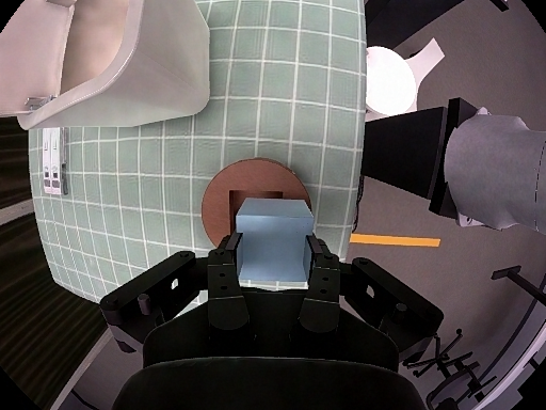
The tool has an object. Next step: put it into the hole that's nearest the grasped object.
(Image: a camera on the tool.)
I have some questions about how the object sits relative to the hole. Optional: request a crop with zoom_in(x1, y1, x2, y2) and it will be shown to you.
zoom_in(200, 150, 340, 290)
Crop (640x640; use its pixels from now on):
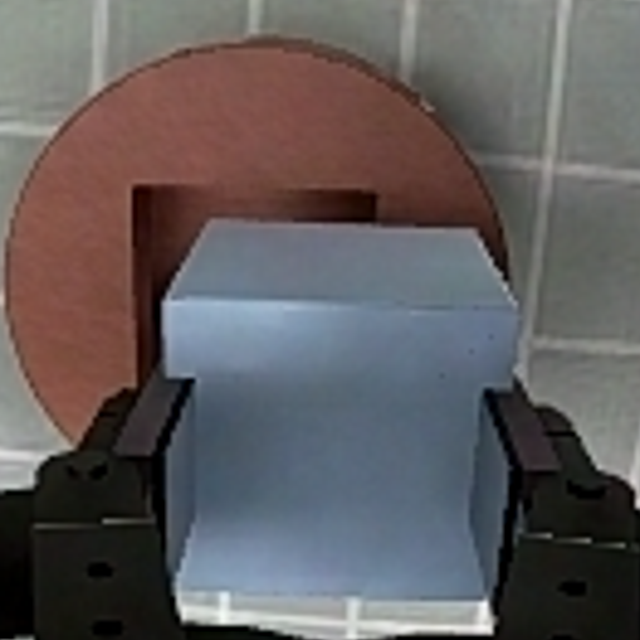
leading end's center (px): [337, 347]
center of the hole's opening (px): [252, 303]
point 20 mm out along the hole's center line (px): [245, 331]
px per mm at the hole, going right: 4.3
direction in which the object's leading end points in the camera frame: [0.01, -0.25, 0.97]
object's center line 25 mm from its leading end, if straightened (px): [337, 396]
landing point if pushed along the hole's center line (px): [337, 295]

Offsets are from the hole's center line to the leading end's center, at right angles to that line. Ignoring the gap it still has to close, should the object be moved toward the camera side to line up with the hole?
No

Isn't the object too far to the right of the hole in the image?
Yes

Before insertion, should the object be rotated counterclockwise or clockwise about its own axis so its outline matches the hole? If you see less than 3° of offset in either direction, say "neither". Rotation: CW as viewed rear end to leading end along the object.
neither
